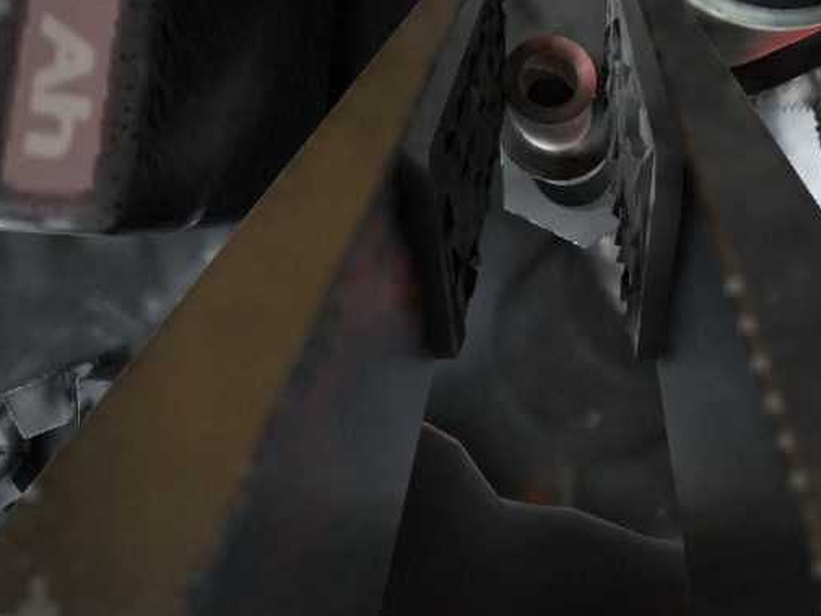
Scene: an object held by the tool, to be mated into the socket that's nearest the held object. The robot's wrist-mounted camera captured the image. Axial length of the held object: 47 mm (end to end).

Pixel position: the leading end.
x=564, y=139

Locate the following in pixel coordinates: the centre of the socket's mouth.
x=580, y=157

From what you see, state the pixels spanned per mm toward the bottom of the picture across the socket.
4.5

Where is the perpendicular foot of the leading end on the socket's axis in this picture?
x=584, y=156

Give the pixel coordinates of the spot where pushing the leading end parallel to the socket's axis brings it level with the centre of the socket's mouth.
x=562, y=141

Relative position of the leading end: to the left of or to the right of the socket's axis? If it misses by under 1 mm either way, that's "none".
left

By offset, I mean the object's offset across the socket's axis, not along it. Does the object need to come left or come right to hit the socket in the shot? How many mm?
Right, 4 mm

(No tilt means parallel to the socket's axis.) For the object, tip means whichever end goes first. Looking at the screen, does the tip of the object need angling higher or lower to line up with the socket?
Higher

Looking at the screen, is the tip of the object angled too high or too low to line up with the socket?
Too low

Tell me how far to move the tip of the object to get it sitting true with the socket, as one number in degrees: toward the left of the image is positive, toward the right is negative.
6°

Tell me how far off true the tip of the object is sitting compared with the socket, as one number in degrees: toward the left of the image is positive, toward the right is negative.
-6°

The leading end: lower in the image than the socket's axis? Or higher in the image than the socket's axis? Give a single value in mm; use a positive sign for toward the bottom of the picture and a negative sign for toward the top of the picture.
-4

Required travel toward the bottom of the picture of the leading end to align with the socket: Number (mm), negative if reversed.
4
